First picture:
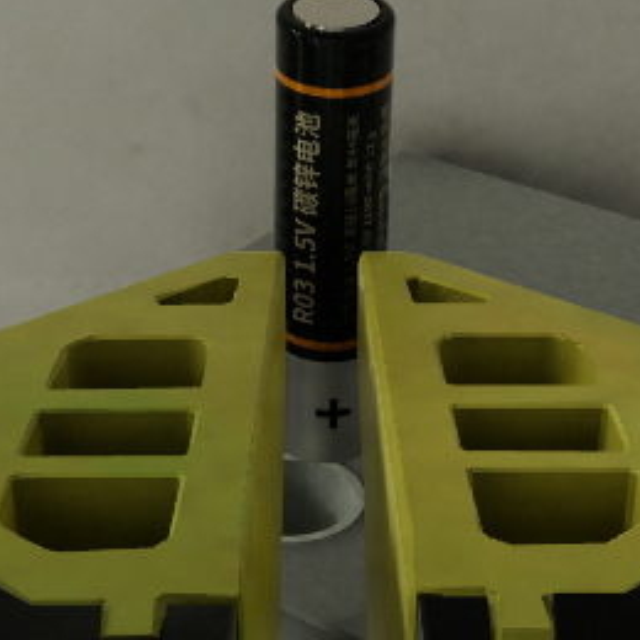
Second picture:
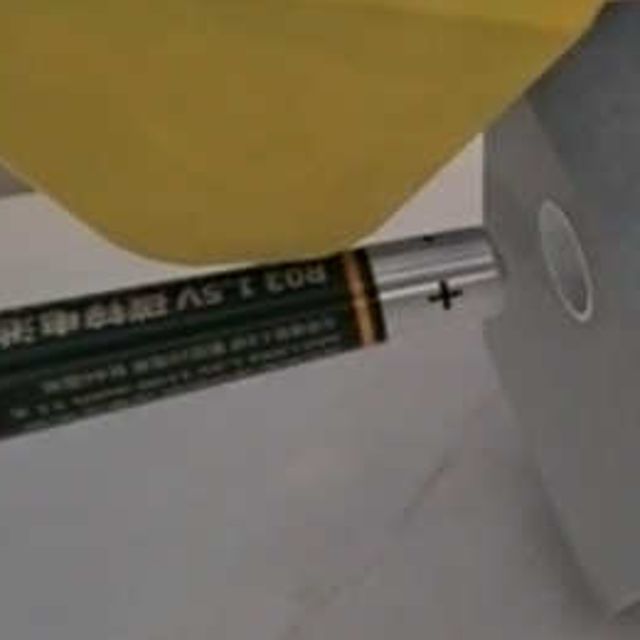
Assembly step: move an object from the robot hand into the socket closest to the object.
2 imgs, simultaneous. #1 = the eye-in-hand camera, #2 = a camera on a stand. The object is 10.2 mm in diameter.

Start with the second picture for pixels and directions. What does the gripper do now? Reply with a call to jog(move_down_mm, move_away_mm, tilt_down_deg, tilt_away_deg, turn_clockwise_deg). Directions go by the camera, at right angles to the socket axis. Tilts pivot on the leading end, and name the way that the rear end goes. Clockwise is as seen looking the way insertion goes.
jog(1.5, -3.0, 5, 2, 0)

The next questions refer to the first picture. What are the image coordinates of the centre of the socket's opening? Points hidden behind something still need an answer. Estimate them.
[288, 496]

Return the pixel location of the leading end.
[325, 442]

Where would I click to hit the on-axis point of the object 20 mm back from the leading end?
[329, 258]

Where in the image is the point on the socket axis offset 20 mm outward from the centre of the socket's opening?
[290, 306]

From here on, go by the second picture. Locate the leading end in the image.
[503, 266]

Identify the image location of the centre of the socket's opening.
[564, 262]

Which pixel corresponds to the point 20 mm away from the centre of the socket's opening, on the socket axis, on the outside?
[363, 323]

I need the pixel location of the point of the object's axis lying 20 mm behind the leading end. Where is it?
[283, 314]

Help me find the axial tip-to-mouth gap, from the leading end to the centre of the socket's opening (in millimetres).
5.8

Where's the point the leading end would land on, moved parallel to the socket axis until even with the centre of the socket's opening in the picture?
[553, 251]

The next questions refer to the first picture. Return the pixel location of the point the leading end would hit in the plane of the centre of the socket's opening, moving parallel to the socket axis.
[324, 496]
